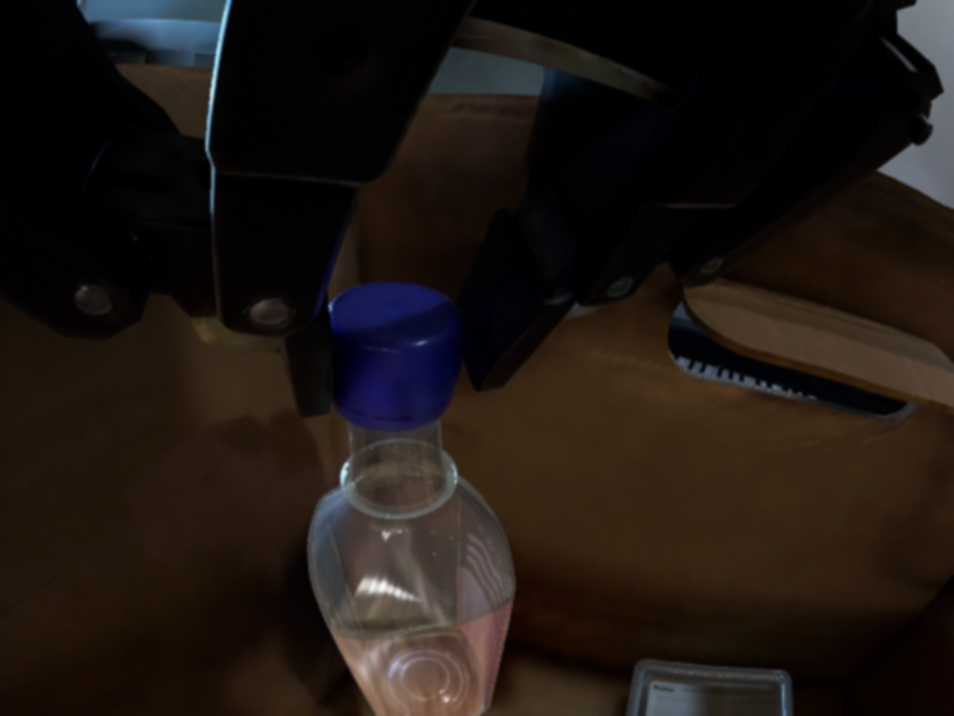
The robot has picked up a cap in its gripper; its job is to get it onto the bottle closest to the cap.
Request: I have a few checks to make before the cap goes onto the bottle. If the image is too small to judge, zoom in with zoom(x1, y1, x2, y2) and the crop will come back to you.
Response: zoom(270, 240, 540, 510)
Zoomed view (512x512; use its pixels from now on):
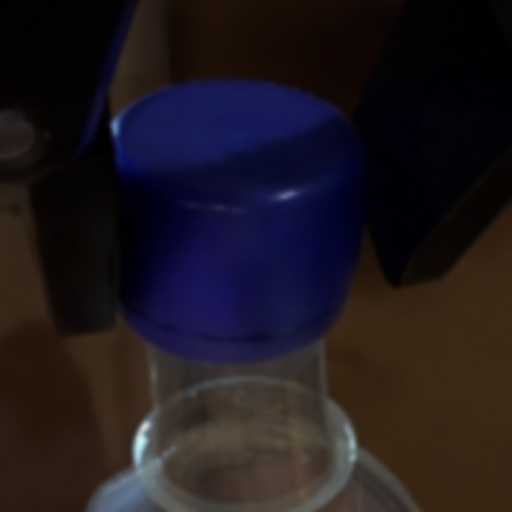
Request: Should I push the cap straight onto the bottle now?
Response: Not yet. Tilt the cap's top 4° left and 10° away from the camera, pivoting on its leading end. Then guide it straight on.
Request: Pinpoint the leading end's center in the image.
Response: x=229, y=283
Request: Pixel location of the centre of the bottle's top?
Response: x=235, y=336
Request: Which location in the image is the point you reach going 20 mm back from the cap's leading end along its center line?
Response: x=234, y=142
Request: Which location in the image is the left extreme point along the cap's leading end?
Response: x=110, y=283
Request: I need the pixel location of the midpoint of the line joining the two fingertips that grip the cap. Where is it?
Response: x=233, y=240
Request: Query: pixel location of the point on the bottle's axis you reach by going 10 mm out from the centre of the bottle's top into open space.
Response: x=230, y=268
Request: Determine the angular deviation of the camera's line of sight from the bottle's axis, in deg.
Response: 57°
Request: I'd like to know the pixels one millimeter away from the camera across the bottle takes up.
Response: 4.2
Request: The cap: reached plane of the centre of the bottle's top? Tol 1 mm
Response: no
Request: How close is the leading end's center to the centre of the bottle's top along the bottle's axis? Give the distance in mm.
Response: 8.2 mm
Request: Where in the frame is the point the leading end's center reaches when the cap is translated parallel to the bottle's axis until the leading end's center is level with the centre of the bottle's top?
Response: x=233, y=338
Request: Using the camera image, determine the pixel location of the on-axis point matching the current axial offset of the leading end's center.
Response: x=231, y=281
